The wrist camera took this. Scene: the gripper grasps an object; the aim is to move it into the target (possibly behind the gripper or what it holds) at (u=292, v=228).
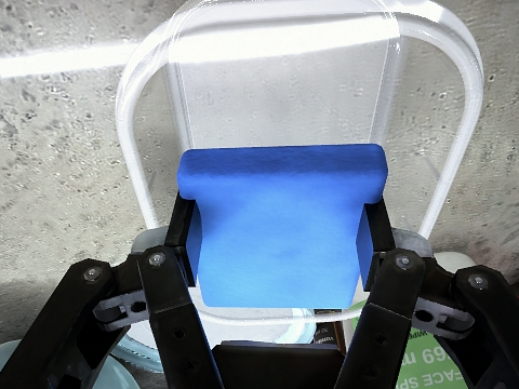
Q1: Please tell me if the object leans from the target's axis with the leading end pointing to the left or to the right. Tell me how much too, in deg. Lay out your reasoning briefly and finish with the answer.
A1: Leading end at (277, 223)
10 mm back along its center line: (276, 242)
If it were straight, that would be at (279, 242)
The difference has a component of 2.5 px to the left
At about 2.46 px/mm, that's 2.5 / 2.46 = 1.0 mm
Its tail end leans asin(1.0 / 10) = 6° that way, so its leading end points to the right
Answer: 6° right
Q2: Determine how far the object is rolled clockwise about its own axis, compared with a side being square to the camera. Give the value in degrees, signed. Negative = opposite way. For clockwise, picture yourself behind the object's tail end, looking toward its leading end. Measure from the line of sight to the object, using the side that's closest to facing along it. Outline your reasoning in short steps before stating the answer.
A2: Across its leading end, its midline runs from (197, 221) to (359, 226)
Square to the camera, that would run from (197, 220) to (359, 226)
So it's rolled about 0°
Answer: 0
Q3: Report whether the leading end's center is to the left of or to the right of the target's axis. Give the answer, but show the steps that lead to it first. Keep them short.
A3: Leading end at (277, 223), target at (292, 228)
Gap along the axis ≈ 5.1 mm
Pushed straight in, it lands at (276, 214)
Its miss has a component of 14.0 px to the left
Scale that way ≈ 2.29 px/mm
Offset = 14.0 / 2.29 = 6.1 mm
Answer: Left
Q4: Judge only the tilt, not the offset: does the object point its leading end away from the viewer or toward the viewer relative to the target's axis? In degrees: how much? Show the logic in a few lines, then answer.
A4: If it were straight, the object would be seen about 51° from end-on
It's seen about 50° from end-on
Its tail end leans 51 - 50 = 1° toward the viewer, so its leading end points away from the viewer
Answer: 1° away
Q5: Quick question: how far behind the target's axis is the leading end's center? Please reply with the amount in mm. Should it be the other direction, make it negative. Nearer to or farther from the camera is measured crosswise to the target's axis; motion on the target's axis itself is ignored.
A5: -10.6
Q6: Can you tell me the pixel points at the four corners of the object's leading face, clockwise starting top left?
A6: (182, 137), (380, 141), (345, 285), (208, 279)
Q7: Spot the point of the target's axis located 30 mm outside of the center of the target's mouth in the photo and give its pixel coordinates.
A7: (299, 286)
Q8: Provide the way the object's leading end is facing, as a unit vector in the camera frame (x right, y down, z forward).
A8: [0.08, -0.74, 0.67]
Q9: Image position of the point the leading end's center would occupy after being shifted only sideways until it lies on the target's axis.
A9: (293, 237)
